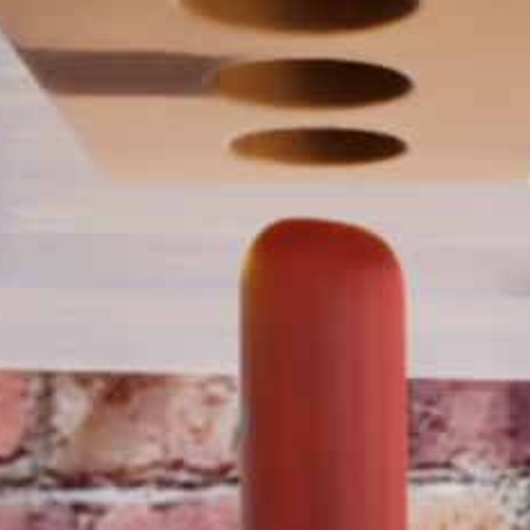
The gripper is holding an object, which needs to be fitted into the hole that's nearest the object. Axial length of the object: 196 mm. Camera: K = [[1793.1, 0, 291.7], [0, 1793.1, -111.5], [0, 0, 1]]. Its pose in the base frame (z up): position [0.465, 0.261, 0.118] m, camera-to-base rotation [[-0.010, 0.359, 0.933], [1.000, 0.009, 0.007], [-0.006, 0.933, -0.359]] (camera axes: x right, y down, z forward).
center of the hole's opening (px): (308, 85)
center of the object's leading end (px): (322, 224)
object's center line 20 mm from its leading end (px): (304, 447)
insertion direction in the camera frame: [0.01, -0.93, 0.36]
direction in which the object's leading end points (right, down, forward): [0.08, -0.89, 0.44]
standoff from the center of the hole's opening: 14.2 mm
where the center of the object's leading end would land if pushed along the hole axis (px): (321, 76)
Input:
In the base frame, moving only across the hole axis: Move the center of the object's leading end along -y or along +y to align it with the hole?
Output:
-y
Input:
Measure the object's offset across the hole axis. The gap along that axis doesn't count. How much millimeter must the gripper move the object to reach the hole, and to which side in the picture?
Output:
1.3 mm to the left
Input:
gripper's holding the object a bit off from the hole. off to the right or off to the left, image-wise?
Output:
to the right
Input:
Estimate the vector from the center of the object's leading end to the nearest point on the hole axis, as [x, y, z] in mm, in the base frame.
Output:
[3.4, -1.2, 0.0]
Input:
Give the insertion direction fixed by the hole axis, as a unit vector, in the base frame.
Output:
[0.00, 0.00, -1.00]
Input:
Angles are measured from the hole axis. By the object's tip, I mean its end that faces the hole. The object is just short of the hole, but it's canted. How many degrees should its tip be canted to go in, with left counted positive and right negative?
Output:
+4°
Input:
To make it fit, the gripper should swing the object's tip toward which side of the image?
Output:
Left
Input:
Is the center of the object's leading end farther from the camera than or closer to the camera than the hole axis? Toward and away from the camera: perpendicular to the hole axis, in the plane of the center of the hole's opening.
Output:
closer
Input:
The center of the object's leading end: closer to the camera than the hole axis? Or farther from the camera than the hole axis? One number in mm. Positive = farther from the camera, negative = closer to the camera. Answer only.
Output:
-3.3
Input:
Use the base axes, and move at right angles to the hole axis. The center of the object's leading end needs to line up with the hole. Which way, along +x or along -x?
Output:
+x
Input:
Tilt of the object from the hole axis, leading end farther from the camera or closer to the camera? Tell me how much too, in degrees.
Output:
farther, 5°
